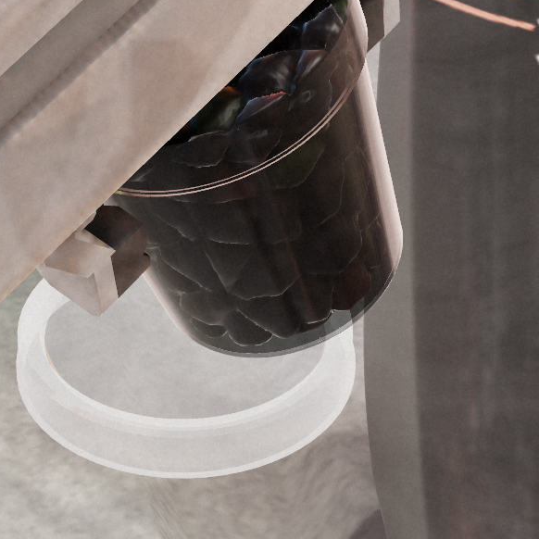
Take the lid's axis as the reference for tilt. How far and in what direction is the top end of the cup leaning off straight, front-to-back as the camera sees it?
7° toward the camera
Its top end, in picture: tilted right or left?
left
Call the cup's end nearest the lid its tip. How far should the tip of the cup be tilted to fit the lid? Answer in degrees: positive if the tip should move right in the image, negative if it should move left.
-17°
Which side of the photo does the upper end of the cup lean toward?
The left.
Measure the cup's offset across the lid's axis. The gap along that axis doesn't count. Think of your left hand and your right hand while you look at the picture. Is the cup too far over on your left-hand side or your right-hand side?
It's too far over on the right-hand side.
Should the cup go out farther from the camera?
No
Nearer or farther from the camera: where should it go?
nearer
